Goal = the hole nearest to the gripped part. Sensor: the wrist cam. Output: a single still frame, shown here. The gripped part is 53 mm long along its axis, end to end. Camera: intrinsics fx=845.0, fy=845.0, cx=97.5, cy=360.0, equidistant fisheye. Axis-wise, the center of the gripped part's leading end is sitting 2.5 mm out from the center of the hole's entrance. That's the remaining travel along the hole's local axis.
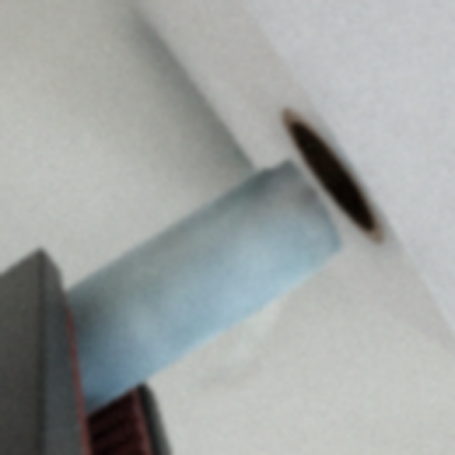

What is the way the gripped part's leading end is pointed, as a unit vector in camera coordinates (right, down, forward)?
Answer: [0.84, -0.52, -0.18]
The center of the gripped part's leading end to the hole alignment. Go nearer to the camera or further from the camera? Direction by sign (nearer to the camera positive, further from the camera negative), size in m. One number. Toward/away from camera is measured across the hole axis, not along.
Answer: +0.006
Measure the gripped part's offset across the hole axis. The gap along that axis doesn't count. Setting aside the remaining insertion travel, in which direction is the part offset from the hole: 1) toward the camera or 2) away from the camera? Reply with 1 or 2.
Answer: 2
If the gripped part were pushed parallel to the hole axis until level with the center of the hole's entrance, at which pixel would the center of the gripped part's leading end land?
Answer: (333, 192)
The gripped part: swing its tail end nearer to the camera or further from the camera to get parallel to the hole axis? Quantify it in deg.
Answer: 2.1° nearer
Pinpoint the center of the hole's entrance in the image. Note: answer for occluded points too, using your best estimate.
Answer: (332, 176)
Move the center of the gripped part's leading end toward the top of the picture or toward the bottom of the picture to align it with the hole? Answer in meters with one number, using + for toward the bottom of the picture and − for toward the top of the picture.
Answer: -0.002
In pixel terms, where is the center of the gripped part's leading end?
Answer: (318, 202)
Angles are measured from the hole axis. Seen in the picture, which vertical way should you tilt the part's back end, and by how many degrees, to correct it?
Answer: Down, 4.6°
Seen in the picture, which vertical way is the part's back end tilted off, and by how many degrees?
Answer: Up, 4.6°
